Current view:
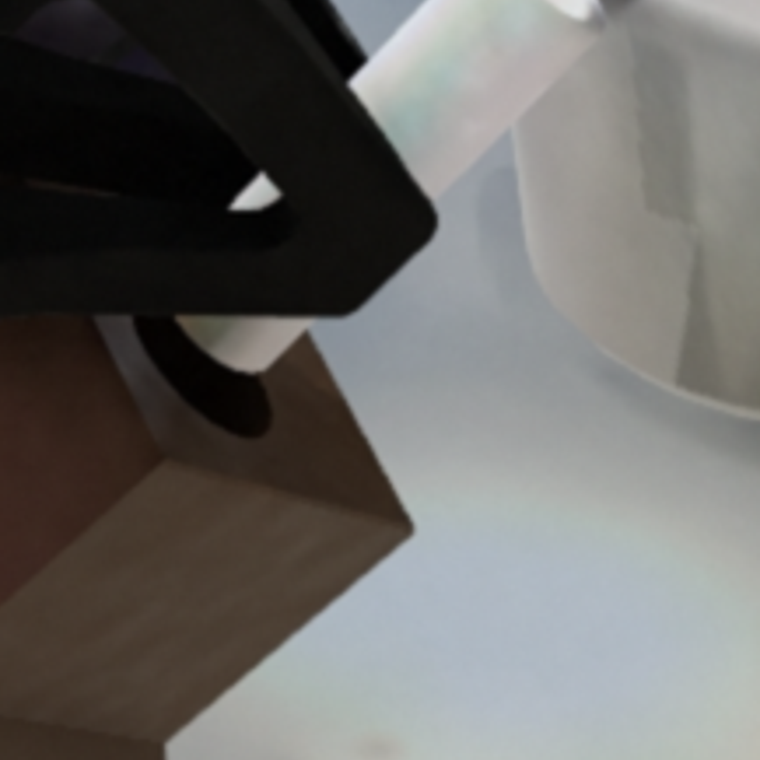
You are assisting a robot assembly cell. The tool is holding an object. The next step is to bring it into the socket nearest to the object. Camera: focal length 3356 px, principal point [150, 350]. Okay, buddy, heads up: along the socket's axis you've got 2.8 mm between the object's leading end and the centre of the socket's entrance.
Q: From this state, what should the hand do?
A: Swing the object's tail end 3 deg down in the image and 4 deg away from the camera, pivoting on its leading end. Move the object 2.1 mm down in the image and 3.0 mm toward the camera. Then slide it straight in.
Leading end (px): [216, 321]
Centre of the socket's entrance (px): [201, 361]
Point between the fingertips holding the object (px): [380, 218]
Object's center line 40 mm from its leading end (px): [480, 50]
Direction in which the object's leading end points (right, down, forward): [-0.61, 0.63, 0.47]
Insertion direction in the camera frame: [-0.68, 0.62, 0.40]
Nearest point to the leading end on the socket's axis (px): [221, 344]
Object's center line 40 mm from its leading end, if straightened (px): [503, 59]
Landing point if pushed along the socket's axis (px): [196, 338]
